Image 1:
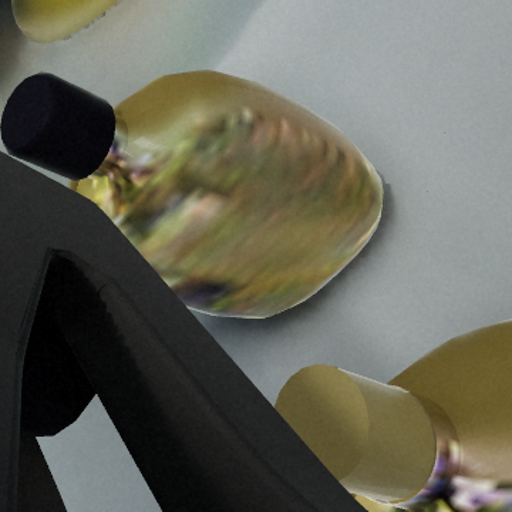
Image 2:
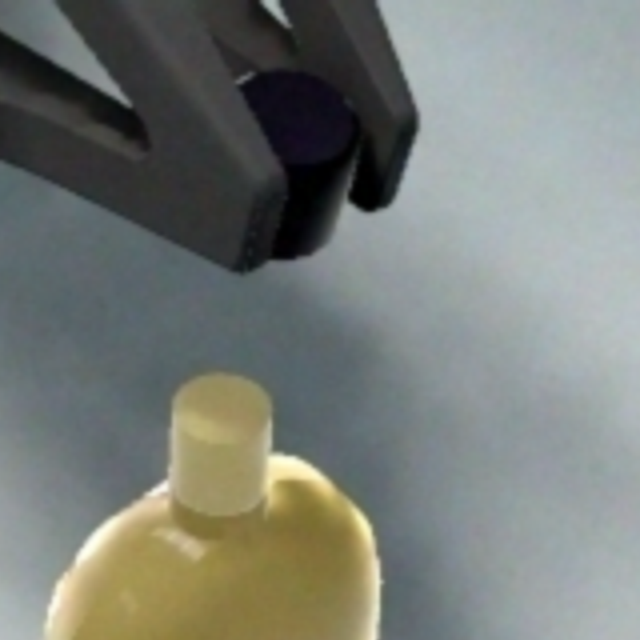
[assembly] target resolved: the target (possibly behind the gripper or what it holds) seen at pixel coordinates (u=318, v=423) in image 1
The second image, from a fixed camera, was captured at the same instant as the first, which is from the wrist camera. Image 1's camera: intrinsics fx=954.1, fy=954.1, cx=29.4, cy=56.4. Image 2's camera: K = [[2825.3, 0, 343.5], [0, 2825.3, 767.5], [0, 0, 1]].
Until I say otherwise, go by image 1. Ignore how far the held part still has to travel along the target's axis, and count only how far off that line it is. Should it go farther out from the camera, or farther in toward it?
Farther in toward the camera, 4 mm.
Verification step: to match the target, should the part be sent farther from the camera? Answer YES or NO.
NO
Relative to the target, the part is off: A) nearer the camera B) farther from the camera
B
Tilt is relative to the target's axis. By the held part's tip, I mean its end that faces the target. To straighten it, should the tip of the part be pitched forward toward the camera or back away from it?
The tip should be pitched back away from the camera.
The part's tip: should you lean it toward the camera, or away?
away
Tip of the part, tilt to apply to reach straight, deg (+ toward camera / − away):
-8°
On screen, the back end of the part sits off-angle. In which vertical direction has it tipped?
Up
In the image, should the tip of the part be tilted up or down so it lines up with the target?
up
